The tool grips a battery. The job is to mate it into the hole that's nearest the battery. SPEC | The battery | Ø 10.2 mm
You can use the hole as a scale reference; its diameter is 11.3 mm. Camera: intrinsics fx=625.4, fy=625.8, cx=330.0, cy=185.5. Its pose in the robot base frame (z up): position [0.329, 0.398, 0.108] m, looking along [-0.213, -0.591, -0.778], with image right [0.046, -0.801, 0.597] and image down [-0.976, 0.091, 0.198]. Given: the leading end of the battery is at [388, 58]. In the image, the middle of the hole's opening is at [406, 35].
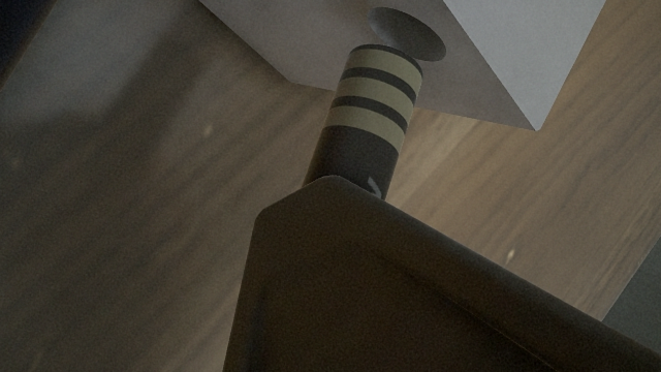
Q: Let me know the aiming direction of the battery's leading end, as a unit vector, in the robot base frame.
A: [0.83, -0.51, -0.23]
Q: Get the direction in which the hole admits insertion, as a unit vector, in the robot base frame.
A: [0.83, -0.55, 0.00]
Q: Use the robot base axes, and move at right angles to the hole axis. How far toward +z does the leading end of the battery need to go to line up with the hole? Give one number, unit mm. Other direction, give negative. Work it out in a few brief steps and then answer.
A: Move to the right ≈ 0.5 mm, along [-0.44, -0.66, 0.60]
Move further from the camera ≈ -2.3 mm, along [-0.34, -0.50, -0.80]
z: 0.5 × 0.6 + -2.3 × -0.8 = 2.1 mm
Final answer: 2.1
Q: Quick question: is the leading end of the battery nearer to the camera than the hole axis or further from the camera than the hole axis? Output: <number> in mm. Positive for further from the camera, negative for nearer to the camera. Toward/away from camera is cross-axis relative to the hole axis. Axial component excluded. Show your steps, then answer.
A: Leading end at [388, 58], hole at [406, 35]
Gap along the axis ≈ 3.0 mm
Pushed straight in, it lands at [399, 39]
Its miss has a component of 7.4 px further from the camera
Scale that way ≈ 3.17 px/mm
Offset = 7.4 / 3.17 = 2.3 mm
Final answer: 2.3
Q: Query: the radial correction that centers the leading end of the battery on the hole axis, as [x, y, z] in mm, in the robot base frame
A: [0.6, 0.8, 2.2]
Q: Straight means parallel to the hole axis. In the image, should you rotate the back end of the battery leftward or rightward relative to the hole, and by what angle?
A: Leftward, 10°
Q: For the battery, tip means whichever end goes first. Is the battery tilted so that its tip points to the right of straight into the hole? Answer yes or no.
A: no
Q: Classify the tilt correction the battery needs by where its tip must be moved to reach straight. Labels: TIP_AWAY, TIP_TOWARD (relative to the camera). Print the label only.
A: TIP_TOWARD
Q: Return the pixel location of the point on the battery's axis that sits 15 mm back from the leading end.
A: [354, 160]
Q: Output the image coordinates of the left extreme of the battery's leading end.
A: [351, 44]
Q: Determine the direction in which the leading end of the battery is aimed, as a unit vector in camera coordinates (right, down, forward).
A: [0.31, -0.90, 0.30]
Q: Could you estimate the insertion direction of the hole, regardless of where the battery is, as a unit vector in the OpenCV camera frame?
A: [0.48, -0.86, 0.15]
